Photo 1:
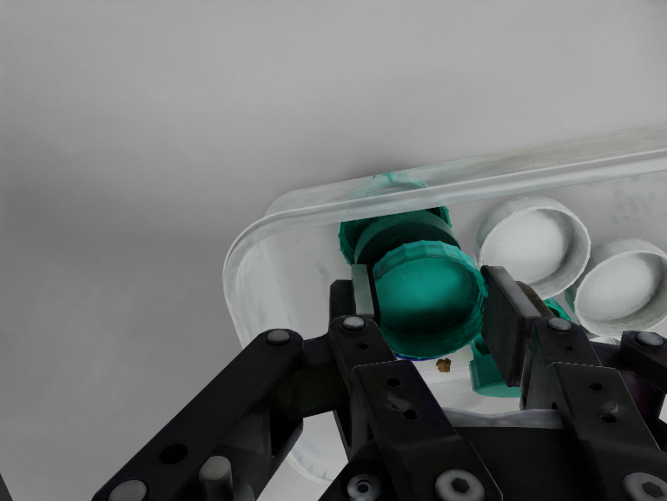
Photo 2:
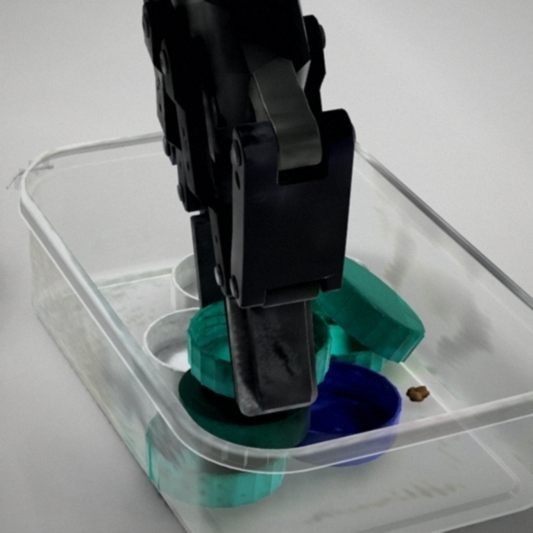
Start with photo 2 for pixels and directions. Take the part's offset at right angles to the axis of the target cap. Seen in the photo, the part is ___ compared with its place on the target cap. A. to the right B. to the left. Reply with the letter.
A
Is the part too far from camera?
Yes
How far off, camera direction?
5.1 mm too far from the camera.
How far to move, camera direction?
5.1 mm toward the camera.
